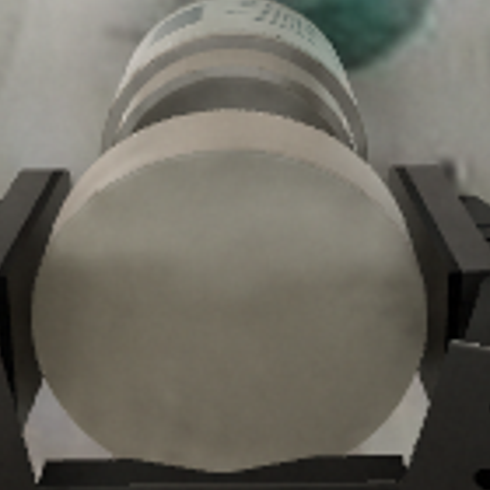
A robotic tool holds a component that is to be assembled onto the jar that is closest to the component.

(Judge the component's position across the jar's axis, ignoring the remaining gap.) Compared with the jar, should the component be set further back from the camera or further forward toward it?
Further forward
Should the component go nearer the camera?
Yes
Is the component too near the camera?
No
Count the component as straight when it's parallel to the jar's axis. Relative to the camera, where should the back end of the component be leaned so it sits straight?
Toward the camera
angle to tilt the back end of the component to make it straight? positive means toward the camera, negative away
+5°
